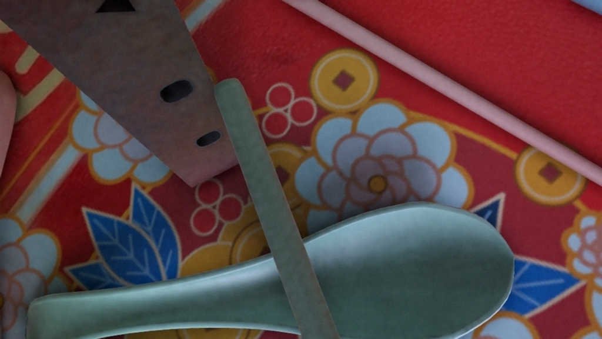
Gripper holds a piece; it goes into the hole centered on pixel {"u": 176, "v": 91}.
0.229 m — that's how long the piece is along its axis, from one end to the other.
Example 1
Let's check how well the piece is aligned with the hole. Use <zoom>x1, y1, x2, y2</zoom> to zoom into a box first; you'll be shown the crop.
<zoom>110, 0, 300, 190</zoom>
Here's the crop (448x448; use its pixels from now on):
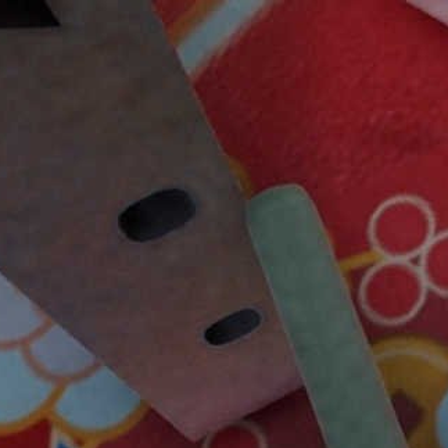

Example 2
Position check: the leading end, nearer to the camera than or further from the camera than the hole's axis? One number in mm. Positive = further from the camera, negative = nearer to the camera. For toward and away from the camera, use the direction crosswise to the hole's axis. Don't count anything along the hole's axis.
-1.5

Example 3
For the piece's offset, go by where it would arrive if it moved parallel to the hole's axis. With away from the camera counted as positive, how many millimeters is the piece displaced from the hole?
-1.5 mm
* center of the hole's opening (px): (157, 215)
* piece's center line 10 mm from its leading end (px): (311, 296)
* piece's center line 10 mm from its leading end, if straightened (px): (324, 289)

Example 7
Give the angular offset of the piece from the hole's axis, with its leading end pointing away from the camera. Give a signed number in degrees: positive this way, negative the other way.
-2.4

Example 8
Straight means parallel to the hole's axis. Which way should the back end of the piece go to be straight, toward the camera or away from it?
Toward the camera, by 2.4°.

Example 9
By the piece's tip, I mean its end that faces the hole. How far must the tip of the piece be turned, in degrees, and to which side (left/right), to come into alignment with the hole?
7.0 degrees, left
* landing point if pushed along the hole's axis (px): (254, 159)
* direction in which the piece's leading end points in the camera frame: [-0.36, -0.90, 0.24]

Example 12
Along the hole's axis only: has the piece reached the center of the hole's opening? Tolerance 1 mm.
no
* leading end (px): (273, 194)
